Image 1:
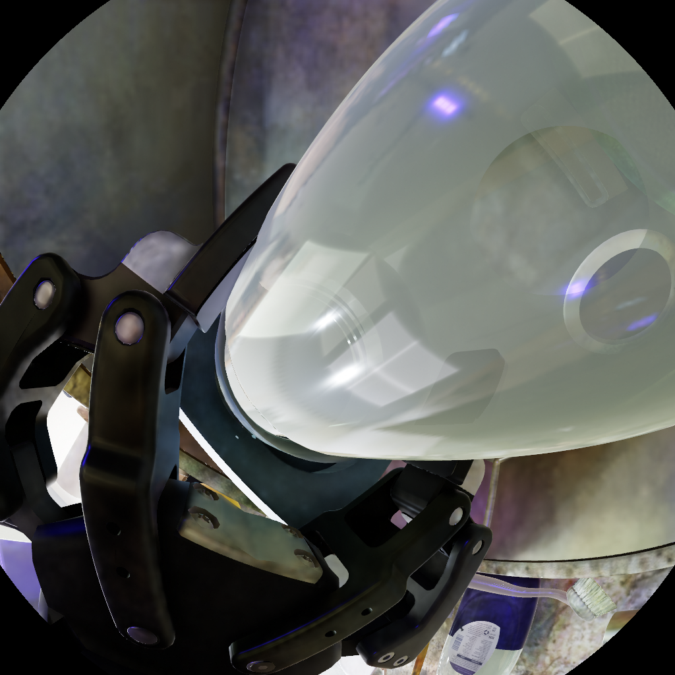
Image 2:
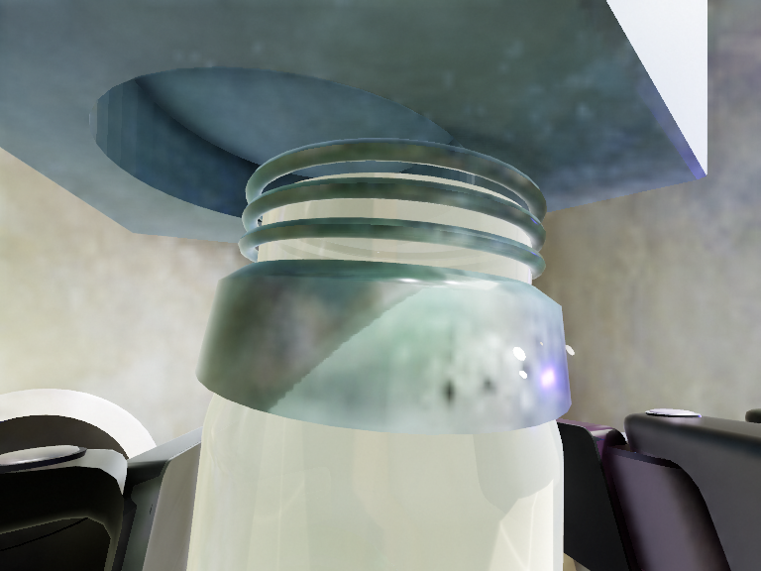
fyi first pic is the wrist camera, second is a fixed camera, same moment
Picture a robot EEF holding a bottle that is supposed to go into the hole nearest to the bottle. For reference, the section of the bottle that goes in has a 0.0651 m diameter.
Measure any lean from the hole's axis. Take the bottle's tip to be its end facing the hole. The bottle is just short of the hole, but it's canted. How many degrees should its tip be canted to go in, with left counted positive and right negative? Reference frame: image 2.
+4°
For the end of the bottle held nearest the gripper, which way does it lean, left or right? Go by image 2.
left
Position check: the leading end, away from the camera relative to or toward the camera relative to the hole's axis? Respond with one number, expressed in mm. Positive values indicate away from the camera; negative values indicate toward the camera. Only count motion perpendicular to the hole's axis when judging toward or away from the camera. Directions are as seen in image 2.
+3
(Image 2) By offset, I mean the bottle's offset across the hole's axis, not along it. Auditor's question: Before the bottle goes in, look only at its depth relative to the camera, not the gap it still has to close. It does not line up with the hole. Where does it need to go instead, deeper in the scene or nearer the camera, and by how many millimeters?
Nearer the camera, 3 mm
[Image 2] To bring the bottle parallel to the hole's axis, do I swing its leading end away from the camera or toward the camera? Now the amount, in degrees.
toward, 4°
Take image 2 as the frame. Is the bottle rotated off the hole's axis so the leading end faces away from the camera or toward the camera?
away
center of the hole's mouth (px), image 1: [321, 395]
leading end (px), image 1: [291, 368]
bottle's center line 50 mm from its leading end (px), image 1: [369, 327]
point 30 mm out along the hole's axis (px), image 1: [361, 375]
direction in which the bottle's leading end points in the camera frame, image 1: [-0.53, 0.30, 0.79]
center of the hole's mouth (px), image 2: [315, 196]
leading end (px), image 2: [391, 222]
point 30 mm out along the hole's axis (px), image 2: [312, 332]
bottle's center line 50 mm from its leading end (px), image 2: [375, 441]
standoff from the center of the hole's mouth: 4 mm
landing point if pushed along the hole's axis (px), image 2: [392, 205]
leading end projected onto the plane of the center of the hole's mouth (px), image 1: [287, 371]
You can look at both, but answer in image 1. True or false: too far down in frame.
False
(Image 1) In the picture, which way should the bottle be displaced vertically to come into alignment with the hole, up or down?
Down
